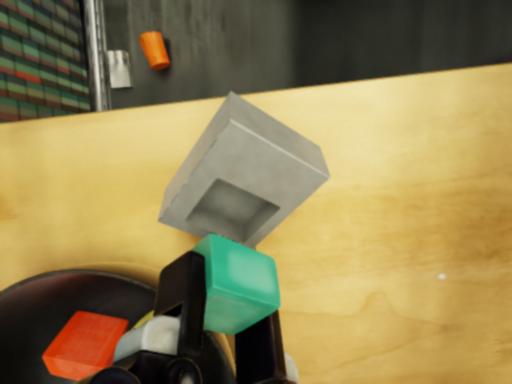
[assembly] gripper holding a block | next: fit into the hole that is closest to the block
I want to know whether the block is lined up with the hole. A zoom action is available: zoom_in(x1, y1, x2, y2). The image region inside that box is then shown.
zoom_in(110, 140, 320, 350)
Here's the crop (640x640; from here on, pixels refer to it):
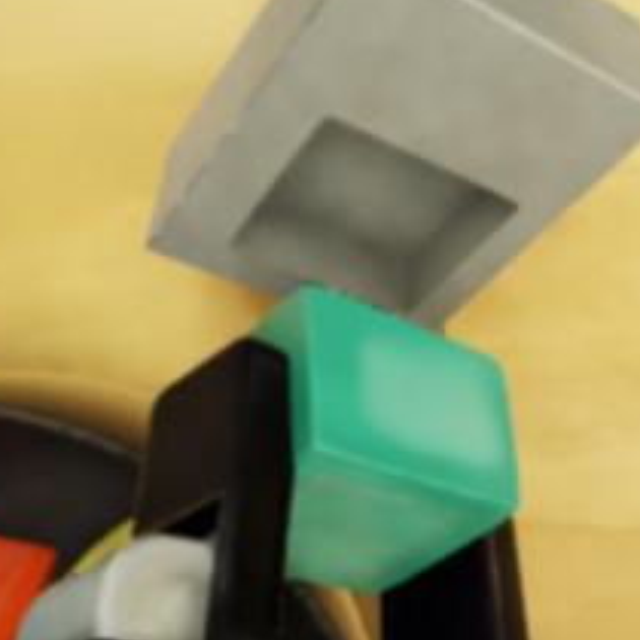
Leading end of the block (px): [342, 374]
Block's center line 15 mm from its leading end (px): [341, 469]
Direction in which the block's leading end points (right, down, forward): [-0.07, -0.71, 0.70]
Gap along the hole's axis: 32.2 mm
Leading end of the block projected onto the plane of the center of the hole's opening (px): [347, 217]
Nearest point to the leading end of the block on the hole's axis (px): [369, 381]

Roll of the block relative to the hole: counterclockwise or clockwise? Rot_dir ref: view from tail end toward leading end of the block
Clockwise

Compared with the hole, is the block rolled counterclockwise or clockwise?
Clockwise

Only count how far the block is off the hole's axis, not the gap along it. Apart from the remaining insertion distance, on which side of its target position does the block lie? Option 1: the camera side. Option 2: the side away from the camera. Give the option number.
1

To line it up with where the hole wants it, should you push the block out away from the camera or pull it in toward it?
Push out

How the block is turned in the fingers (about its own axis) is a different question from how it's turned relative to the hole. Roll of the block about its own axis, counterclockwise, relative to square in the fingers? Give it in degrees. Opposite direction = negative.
8

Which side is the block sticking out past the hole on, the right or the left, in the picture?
left

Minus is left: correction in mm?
4.1 mm

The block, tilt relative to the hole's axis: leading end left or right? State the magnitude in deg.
1° left
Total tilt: 3°
